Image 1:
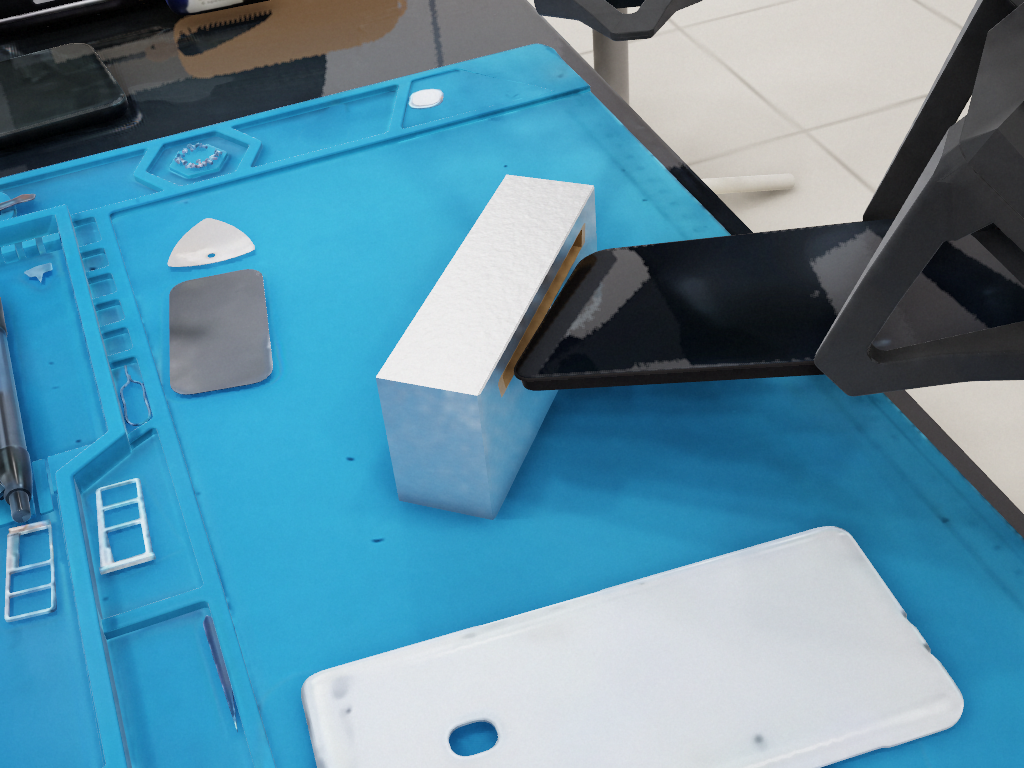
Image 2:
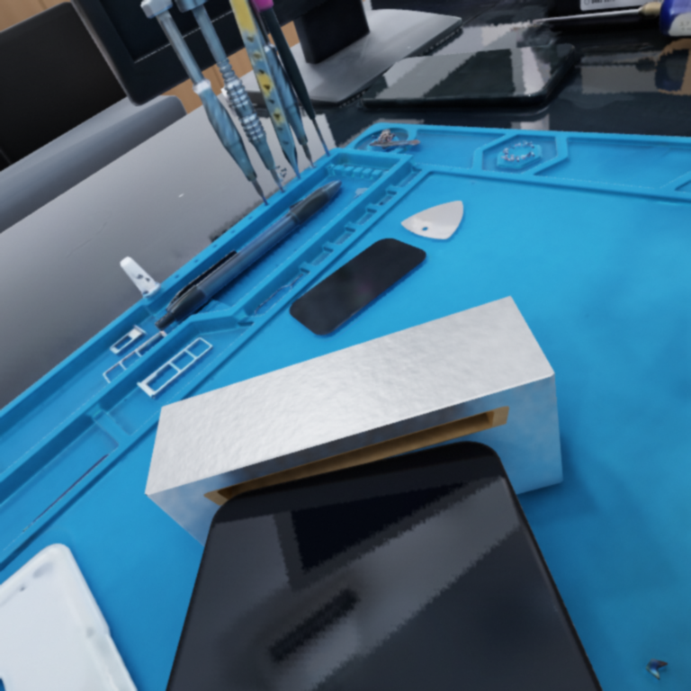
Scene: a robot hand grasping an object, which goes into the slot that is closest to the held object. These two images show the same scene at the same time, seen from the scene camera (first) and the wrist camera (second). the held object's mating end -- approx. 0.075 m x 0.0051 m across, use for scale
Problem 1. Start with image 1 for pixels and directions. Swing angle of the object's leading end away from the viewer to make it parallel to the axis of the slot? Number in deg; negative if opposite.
-10.3
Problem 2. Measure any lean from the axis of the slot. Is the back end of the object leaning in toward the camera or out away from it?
toward
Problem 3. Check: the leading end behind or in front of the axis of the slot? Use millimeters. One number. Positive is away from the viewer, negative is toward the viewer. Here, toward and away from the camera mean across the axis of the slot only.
1.3
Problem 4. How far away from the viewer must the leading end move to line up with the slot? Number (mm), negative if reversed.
-1.3
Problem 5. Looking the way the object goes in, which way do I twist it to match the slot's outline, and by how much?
Counterclockwise, 3.8°
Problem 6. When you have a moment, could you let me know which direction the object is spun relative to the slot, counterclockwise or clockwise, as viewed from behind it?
Clockwise
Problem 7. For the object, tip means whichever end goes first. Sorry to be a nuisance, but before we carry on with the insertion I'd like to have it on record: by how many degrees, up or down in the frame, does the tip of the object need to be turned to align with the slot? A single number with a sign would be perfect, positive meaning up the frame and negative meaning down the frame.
+11.8°
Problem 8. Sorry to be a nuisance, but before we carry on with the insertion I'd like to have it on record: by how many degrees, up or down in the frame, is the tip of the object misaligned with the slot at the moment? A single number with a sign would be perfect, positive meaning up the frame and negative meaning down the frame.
-11.8°
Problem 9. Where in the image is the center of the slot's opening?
(545, 305)
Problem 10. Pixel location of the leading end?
(549, 317)
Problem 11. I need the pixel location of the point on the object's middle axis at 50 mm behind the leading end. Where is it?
(700, 305)
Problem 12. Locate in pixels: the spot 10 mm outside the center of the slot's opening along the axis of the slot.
(575, 310)
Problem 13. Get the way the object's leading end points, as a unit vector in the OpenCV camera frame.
[-0.88, 0.04, 0.47]
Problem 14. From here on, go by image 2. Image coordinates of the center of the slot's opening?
(353, 458)
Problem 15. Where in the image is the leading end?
(353, 471)
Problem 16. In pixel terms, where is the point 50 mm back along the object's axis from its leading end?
(362, 653)
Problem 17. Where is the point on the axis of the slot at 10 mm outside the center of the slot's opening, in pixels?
(358, 491)
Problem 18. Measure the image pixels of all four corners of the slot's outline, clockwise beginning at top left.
(218, 489), (493, 410), (496, 425), (230, 502)
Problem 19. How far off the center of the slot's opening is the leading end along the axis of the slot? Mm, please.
1.4 mm
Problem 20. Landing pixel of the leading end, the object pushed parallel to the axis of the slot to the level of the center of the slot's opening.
(353, 467)
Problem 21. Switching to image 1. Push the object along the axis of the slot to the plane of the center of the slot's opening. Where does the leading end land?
(544, 316)
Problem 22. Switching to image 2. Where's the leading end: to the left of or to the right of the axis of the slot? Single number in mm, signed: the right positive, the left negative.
-0.4
